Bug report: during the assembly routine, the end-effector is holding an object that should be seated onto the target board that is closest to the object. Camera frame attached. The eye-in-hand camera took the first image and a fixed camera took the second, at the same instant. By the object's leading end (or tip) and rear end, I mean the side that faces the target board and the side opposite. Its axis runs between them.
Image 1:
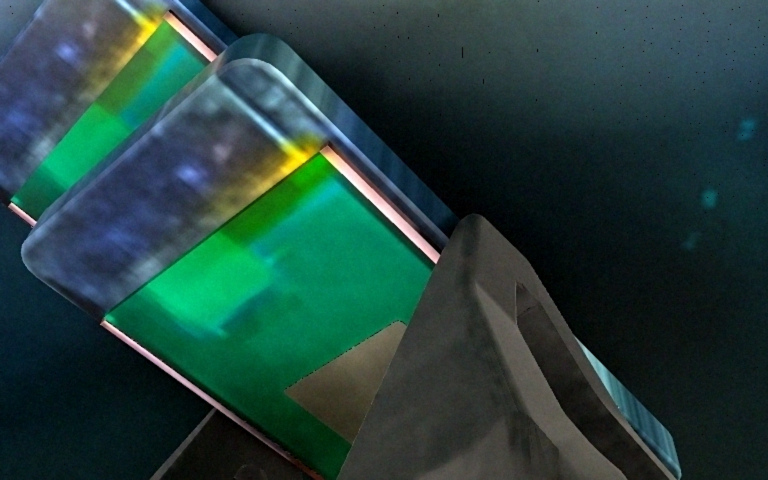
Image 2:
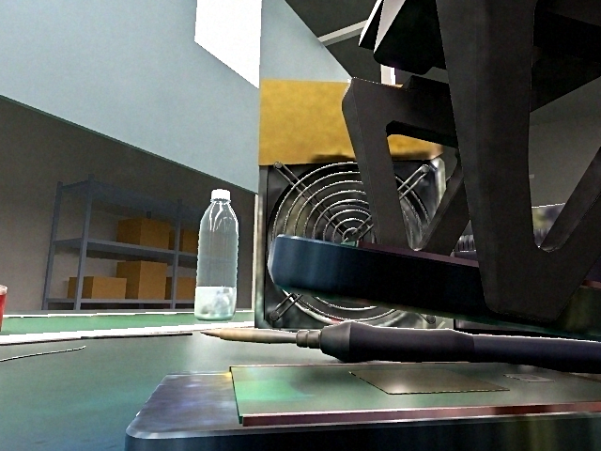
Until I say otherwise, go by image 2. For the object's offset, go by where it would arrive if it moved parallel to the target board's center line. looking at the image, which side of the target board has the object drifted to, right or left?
right
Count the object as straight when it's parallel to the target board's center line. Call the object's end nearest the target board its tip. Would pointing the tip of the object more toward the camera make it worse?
No
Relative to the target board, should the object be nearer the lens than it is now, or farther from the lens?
Nearer
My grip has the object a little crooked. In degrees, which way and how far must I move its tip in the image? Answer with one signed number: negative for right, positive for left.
-10°
